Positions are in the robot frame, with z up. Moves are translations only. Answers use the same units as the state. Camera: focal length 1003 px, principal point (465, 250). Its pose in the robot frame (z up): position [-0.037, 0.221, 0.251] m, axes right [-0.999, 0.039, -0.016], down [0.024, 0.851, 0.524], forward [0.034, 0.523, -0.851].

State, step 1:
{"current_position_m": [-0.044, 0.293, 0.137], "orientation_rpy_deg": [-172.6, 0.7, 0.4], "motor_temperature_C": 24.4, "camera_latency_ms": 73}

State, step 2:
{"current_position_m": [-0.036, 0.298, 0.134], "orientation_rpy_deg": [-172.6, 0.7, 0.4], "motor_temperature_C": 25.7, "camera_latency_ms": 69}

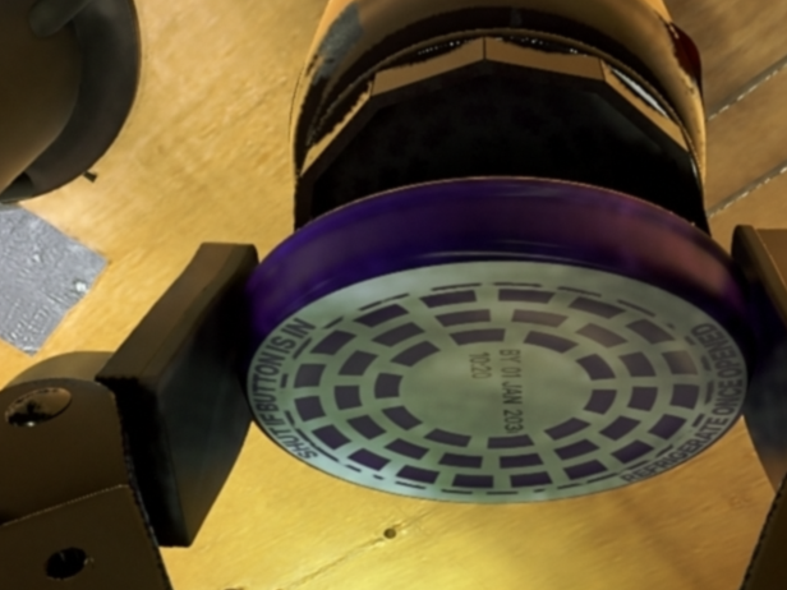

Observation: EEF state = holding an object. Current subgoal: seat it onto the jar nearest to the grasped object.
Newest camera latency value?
69 ms

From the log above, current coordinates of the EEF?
[-0.036, 0.298, 0.134]

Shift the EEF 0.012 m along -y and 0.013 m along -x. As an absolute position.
[-0.049, 0.286, 0.134]

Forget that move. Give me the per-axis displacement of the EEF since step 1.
[0.008, 0.005, -0.003]
